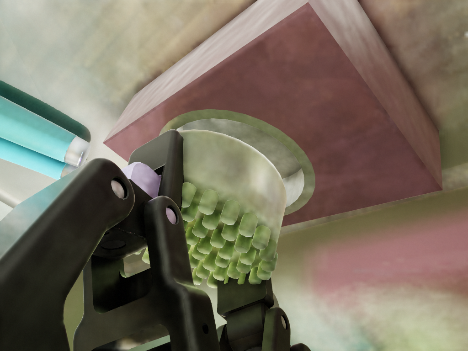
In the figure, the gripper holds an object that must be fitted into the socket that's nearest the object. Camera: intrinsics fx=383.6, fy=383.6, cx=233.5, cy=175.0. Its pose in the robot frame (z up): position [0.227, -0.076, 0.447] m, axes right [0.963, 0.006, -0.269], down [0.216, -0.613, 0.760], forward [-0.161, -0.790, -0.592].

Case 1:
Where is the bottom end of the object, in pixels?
[217, 179]
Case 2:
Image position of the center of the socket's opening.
[233, 172]
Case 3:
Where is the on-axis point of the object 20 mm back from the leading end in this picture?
[202, 217]
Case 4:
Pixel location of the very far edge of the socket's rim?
[219, 206]
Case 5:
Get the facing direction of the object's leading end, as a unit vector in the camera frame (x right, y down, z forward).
[0.26, -0.74, 0.61]
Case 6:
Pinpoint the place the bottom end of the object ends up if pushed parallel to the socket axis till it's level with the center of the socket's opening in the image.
[223, 163]
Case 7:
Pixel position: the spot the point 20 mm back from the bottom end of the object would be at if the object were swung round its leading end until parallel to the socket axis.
[201, 218]
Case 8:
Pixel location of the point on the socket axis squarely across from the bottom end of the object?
[227, 188]
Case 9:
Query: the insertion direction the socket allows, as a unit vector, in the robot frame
[0.00, 0.00, -1.00]
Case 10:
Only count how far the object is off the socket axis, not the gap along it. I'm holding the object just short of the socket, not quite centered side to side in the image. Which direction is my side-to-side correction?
Rightward.
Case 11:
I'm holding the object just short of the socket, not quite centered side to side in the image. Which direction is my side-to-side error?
Leftward.
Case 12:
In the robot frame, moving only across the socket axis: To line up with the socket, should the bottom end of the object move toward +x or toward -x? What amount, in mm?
+x, 5 mm
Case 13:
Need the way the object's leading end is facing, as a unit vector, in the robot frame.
[0.00, -0.03, -1.00]
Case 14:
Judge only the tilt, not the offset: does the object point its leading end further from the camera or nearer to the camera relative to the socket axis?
Further
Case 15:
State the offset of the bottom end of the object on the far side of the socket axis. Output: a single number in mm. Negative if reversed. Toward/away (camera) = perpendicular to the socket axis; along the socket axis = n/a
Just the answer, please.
-4
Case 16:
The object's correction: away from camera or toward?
Away from the camera.
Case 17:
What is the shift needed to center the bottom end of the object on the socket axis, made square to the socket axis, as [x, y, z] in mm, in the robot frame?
[4.6, -4.8, 0.0]
